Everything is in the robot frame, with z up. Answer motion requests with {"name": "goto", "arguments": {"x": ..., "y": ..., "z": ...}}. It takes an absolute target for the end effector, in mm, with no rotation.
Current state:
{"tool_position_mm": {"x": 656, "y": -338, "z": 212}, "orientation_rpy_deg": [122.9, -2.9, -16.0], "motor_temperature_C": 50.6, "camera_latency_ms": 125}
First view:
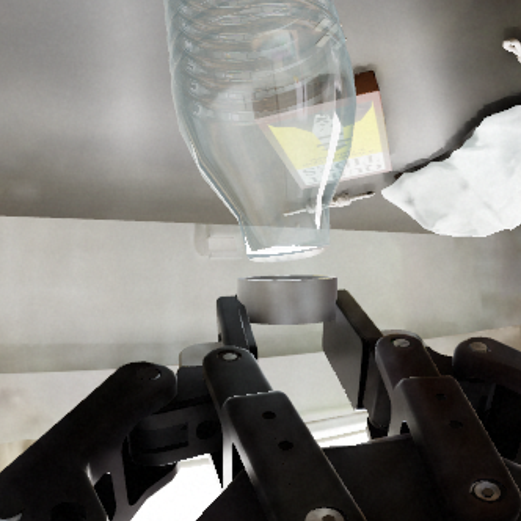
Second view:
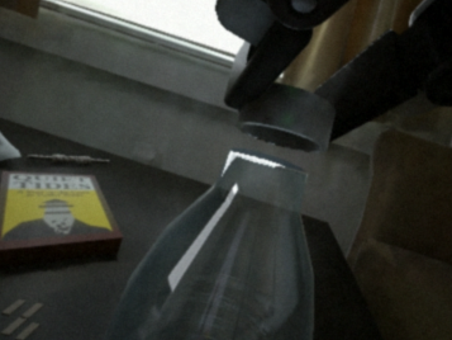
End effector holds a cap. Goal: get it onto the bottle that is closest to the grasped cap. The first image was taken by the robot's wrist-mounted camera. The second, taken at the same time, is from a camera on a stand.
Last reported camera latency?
125 ms
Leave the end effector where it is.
{"name": "goto", "arguments": {"x": 656, "y": -338, "z": 212}}
